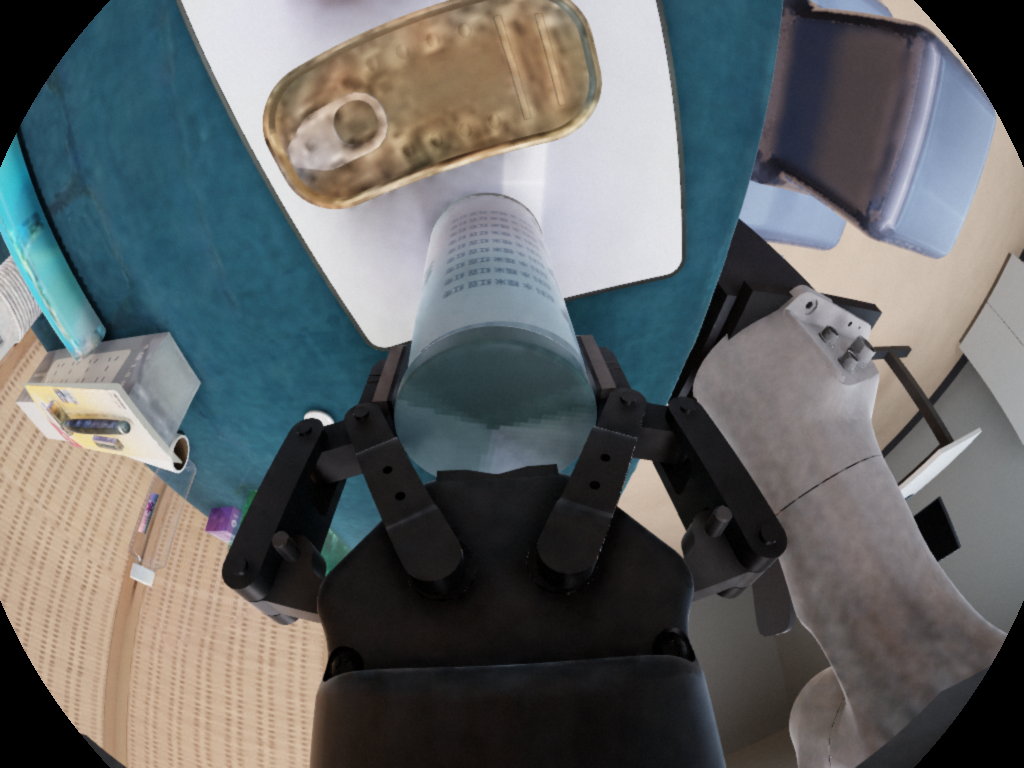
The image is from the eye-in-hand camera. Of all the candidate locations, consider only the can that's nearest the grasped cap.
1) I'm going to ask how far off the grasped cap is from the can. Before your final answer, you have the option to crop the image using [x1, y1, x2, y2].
[330, 250, 640, 560]
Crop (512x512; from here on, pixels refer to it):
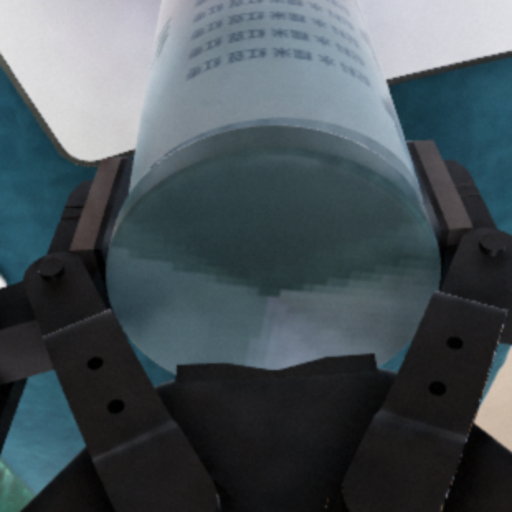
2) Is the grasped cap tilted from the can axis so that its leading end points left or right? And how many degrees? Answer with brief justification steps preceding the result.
Leading end at (272, 264)
10 mm back along its center line: (273, 298)
If it were straight, that would be at (275, 304)
The difference has a component of 0.9 px left
At about 5.11 px/mm, that's 0.9 / 5.11 = 0.2 mm
Its back end leans asin(0.2 / 10) = 1° that way, so its leading end points right
=> Right, 1°
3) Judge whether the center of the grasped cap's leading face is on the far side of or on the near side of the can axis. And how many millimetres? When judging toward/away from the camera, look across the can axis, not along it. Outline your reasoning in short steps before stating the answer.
Leading end at (272, 264), can at (276, 237)
Gap along the axis ≈ 8.0 mm
Pushed straight on, it lands at (270, 235)
Its miss has a component of 1.6 px to the near side
Scale that way ≈ 3.06 px/mm
Offset = 1.6 / 3.06 = 0.5 mm
=> Near side, 0.5 mm
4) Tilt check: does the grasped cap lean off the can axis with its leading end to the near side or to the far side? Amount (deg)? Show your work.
Leading end at (272, 264)
10 mm back along its center line: (273, 298)
If it were straight, that would be at (275, 304)
The difference has a component of 4.9 px to the near side
At about 2.94 px/mm, that's 4.9 / 2.94 = 1.7 mm
Its back end leans asin(1.7 / 10) = 10° that way, so its leading end points to the far side
=> Far side, 10°
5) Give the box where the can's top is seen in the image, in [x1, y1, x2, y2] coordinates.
[125, 118, 425, 320]
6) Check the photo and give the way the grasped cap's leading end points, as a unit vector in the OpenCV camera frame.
[-0.06, -0.61, 0.79]
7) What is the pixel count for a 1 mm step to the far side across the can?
3.1
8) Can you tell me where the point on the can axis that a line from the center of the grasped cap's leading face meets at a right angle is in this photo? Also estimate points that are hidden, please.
(278, 265)
